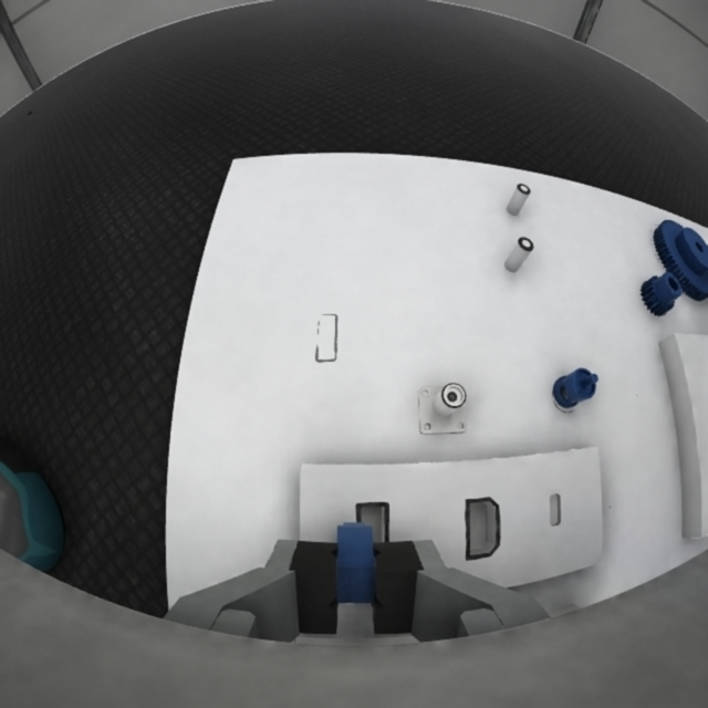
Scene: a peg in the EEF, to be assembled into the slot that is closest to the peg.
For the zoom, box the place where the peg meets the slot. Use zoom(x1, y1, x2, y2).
zoom(290, 480, 410, 600)
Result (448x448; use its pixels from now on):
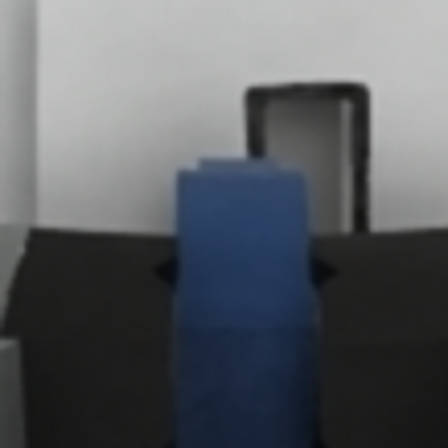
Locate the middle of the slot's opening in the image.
(308, 208)
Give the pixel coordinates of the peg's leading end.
(237, 265)
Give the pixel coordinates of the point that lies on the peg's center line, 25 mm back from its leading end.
(245, 393)
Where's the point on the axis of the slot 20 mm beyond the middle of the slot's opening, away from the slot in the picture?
(328, 252)
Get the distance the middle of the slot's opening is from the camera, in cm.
11.5 cm
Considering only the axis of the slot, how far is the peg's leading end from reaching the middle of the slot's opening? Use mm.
Unclear from nearly end-on: probably 0 to 12 mm. A look from the side would settle it.
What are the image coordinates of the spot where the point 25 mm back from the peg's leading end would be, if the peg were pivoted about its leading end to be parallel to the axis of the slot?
(243, 347)
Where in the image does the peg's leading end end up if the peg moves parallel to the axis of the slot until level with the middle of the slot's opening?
(235, 244)
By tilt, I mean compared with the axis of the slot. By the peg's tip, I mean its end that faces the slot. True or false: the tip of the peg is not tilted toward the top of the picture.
False
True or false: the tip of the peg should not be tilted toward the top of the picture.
True
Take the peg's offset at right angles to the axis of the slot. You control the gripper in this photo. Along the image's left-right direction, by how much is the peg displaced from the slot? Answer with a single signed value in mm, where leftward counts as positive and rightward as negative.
+6.2 mm
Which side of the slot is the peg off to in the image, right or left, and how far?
Left, 6.2 mm
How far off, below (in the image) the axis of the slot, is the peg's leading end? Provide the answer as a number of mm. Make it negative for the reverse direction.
3.2
